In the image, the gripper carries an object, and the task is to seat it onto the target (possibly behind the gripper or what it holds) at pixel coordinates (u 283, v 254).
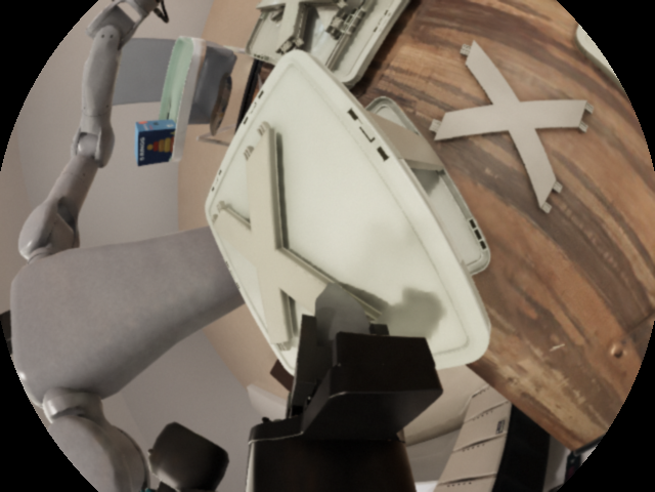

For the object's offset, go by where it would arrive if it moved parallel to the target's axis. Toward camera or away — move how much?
9.8 mm toward the camera.
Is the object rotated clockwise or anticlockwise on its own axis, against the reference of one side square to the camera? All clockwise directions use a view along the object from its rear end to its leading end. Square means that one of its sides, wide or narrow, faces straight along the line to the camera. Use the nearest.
anticlockwise
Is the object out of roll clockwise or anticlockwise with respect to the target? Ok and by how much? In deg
0°
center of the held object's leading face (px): (272, 256)
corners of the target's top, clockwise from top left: (292, 40), (497, 357), (290, 377), (202, 209)
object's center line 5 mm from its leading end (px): (268, 258)
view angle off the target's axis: 53°
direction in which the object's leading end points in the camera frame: [0.62, -0.26, 0.74]
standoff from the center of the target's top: 4.8 mm
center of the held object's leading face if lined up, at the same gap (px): (279, 256)
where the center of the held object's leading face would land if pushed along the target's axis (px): (276, 255)
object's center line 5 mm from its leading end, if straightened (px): (268, 258)
